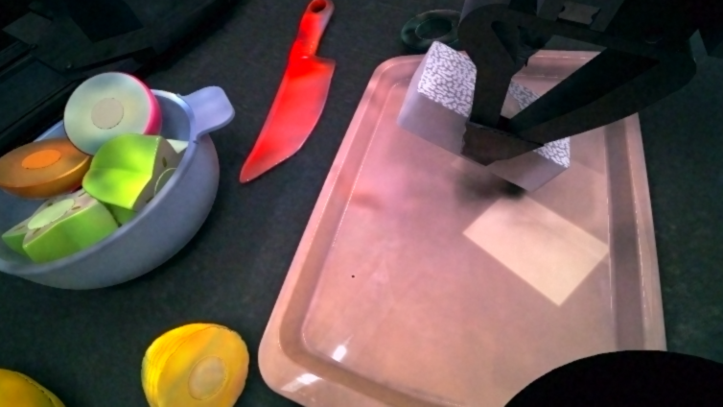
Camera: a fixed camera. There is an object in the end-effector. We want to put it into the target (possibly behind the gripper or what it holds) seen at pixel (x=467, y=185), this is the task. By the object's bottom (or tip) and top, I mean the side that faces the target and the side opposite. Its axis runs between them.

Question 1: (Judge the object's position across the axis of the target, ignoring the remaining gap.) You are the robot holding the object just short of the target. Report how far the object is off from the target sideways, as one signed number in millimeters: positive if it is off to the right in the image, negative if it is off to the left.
+3 mm
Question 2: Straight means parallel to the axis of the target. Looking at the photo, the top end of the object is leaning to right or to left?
right
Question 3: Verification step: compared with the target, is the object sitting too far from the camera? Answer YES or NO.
YES
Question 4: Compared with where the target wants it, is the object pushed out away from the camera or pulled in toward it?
Pushed out
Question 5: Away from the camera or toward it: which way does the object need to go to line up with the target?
toward
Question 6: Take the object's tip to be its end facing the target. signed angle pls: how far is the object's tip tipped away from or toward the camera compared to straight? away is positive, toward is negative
+3°
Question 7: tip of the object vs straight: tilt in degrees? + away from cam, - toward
+3°
